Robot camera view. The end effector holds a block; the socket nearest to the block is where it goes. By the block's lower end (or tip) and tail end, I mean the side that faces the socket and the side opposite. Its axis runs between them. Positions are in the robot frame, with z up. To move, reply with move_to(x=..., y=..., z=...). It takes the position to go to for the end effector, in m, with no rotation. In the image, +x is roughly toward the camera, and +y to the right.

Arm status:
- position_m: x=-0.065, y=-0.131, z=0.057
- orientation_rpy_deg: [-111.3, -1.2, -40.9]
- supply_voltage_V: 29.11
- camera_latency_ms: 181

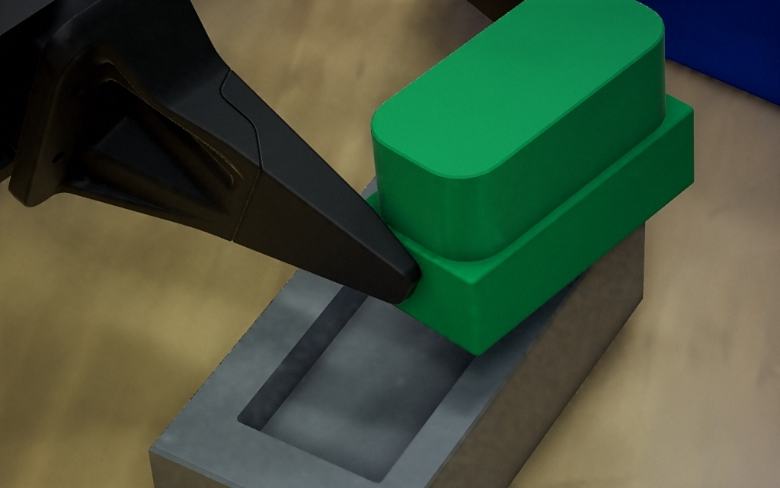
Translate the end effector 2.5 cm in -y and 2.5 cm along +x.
move_to(x=-0.040, y=-0.156, z=0.057)

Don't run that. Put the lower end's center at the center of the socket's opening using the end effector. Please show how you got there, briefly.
Now at x=-0.065, y=-0.131, z=0.057
Move by x=0.015, y=-0.026, z=-0.015
x: -0.065 + 0.015 = -0.050
y: -0.131 - 0.026 = -0.157
z: 0.057 - 0.015 = 0.042
=> move_to(x=-0.050, y=-0.157, z=0.042)

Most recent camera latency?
181 ms
